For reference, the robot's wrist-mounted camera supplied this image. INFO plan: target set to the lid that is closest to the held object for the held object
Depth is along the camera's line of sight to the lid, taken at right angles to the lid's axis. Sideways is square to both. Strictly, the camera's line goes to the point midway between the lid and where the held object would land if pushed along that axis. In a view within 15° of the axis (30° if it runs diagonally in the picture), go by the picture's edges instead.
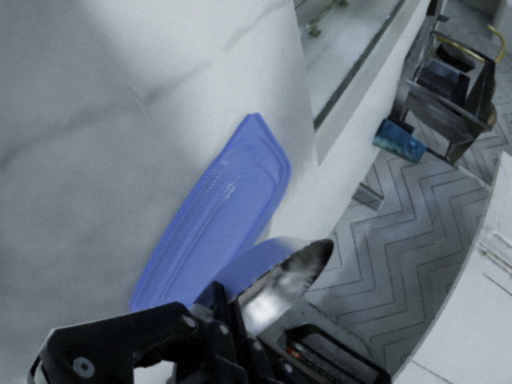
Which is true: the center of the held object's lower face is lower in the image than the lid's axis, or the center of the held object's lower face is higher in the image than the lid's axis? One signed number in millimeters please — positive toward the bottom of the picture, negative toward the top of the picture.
8
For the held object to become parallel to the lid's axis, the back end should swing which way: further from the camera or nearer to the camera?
further
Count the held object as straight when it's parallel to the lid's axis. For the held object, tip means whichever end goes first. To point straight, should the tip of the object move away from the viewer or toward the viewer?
toward
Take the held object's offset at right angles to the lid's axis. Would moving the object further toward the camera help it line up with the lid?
Yes
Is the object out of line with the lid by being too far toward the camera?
No
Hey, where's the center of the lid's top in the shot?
(220, 247)
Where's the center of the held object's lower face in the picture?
(244, 281)
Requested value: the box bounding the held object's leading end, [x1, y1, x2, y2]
[191, 235, 290, 319]
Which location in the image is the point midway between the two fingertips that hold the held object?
(214, 297)
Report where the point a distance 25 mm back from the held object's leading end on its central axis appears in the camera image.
(265, 305)
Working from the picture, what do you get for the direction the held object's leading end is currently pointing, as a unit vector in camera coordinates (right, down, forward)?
[-0.62, -0.57, 0.54]
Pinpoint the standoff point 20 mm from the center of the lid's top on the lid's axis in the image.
(241, 264)
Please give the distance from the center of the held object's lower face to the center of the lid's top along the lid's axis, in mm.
23 mm
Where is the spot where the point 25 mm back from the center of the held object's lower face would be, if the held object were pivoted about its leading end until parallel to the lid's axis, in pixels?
(270, 301)
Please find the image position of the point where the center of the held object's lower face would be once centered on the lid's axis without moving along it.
(244, 267)
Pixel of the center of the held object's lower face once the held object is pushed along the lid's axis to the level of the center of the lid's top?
(223, 264)
